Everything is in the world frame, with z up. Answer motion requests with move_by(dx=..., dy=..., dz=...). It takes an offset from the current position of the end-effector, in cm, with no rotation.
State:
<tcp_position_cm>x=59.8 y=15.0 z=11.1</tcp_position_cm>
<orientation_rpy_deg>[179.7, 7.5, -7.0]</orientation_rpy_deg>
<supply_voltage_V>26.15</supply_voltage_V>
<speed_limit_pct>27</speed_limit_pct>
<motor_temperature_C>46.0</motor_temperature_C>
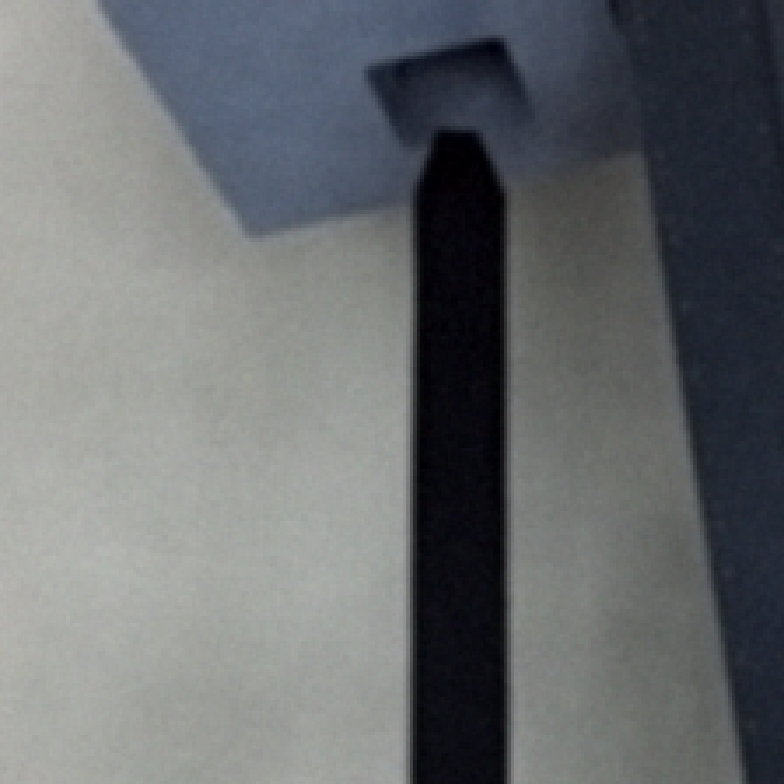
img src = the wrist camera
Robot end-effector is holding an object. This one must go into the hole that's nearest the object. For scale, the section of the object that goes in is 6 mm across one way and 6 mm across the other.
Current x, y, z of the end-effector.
x=59.8 y=15.0 z=11.1

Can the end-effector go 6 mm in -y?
move_by(dx=0.0, dy=-0.6, dz=0.0)

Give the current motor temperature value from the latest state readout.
46.0 C
